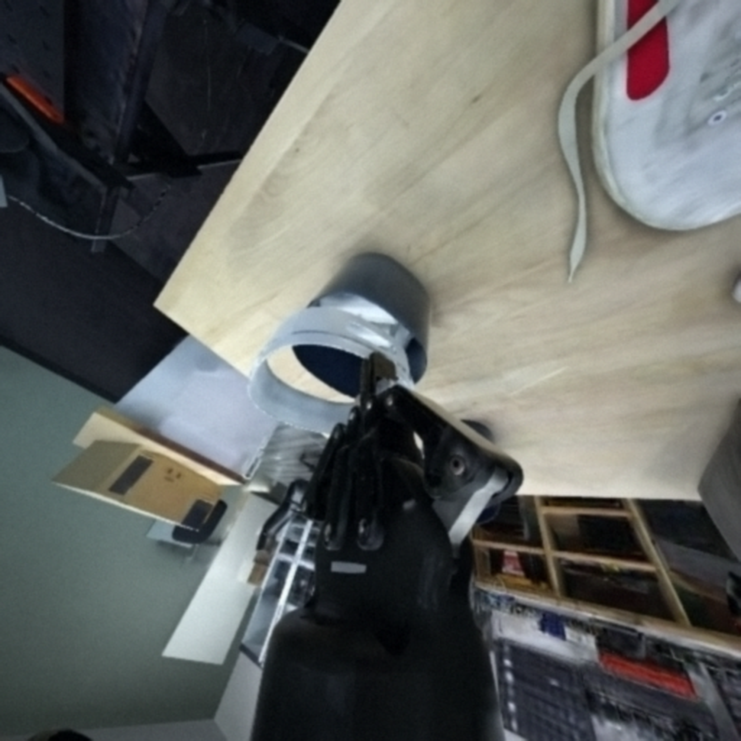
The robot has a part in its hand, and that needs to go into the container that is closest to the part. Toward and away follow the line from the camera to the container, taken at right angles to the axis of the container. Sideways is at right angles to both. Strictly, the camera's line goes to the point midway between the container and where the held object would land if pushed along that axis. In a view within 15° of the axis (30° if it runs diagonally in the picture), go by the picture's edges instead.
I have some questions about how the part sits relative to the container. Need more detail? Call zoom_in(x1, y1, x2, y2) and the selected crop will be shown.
zoom_in(180, 190, 470, 480)
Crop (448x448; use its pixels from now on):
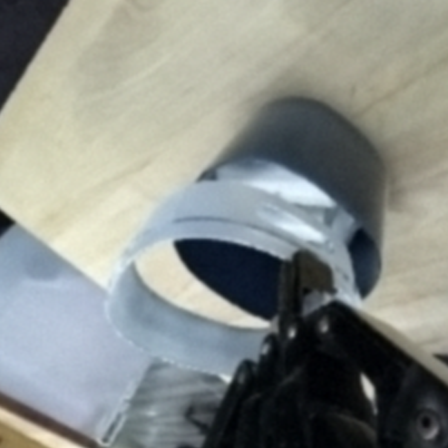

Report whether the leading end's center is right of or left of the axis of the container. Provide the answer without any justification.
Left

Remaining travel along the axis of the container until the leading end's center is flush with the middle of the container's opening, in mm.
19 mm

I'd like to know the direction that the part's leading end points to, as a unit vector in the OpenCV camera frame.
[0.03, -0.77, 0.64]

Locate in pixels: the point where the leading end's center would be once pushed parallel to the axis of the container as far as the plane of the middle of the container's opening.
[251, 251]

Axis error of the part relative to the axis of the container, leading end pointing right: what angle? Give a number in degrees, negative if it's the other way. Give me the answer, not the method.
-12

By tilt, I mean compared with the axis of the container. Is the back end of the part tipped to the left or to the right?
right

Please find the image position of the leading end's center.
[241, 271]

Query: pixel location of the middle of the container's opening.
[271, 258]

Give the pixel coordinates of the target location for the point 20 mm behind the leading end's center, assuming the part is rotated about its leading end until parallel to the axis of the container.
[230, 294]
